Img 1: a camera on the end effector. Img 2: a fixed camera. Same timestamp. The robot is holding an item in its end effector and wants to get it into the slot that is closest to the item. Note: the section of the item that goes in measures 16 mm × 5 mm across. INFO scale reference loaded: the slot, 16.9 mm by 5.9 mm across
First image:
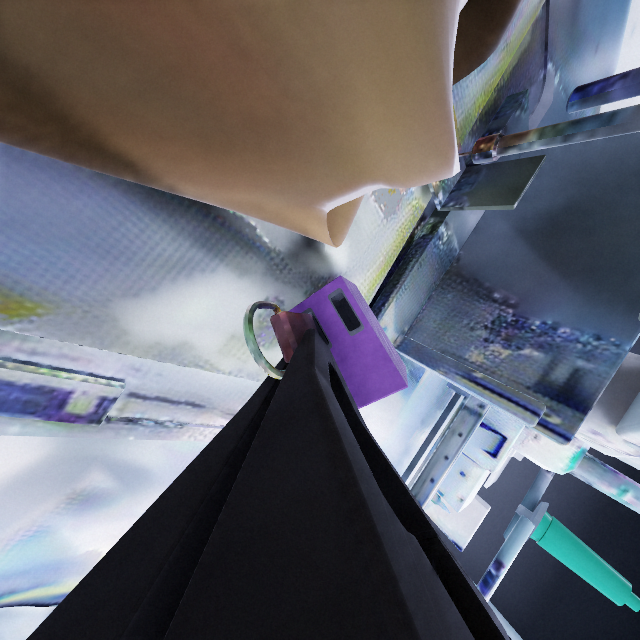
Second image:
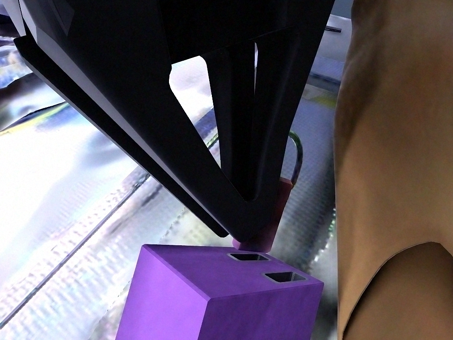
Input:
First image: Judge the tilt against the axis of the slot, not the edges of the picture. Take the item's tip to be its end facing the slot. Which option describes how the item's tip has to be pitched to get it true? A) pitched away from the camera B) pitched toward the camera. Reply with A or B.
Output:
B

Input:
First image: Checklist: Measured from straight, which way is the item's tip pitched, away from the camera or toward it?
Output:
The tip is pitched 4° away from the camera.

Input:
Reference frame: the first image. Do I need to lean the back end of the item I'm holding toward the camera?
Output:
No.

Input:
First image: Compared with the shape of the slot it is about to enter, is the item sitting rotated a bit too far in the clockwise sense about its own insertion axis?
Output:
Yes
